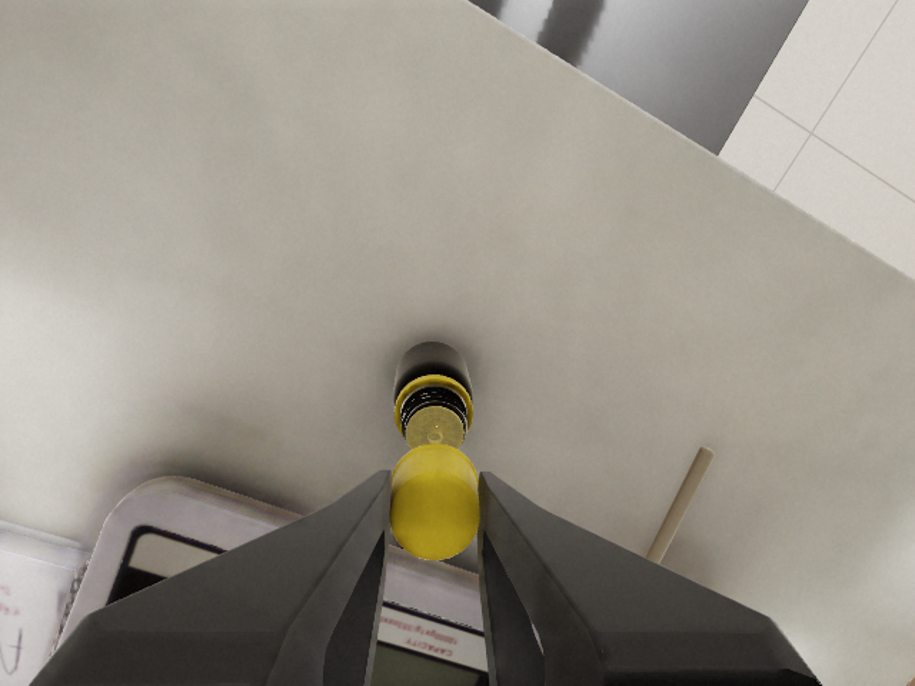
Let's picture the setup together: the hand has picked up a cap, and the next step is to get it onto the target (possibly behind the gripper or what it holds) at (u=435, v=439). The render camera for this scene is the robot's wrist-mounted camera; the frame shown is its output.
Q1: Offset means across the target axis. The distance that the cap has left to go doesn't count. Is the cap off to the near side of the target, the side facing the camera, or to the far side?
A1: far
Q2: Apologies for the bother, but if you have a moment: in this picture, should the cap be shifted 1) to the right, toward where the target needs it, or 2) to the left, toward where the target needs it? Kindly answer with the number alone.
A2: 1
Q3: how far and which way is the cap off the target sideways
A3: 0.7 mm left
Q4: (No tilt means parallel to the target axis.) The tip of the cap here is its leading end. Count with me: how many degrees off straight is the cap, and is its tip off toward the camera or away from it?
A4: 14 degrees, away from the camera.
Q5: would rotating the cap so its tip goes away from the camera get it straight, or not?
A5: no
